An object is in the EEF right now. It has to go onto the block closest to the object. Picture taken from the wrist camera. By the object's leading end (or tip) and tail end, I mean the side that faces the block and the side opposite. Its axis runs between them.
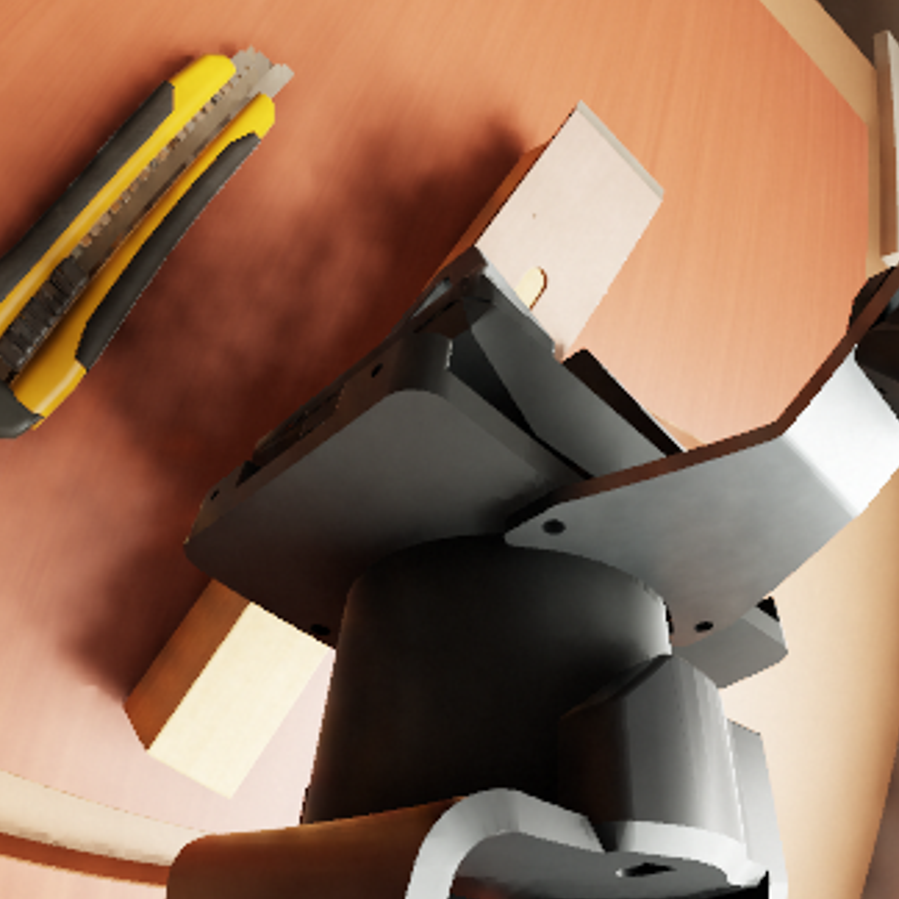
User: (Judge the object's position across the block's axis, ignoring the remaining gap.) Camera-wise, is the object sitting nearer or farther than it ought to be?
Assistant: farther

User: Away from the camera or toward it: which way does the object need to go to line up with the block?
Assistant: toward

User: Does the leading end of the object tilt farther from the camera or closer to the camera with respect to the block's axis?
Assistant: Farther

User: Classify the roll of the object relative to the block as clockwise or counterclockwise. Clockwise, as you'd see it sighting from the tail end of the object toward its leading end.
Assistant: Counterclockwise

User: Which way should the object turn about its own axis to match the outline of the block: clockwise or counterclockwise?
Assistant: Clockwise

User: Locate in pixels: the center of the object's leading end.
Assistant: (478, 357)

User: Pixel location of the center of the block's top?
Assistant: (437, 405)

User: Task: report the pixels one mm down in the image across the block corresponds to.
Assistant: 3.3

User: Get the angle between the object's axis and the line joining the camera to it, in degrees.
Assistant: 27°

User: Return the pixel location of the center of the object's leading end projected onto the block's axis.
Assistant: (477, 400)

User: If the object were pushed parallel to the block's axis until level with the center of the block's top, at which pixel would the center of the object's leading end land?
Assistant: (438, 365)
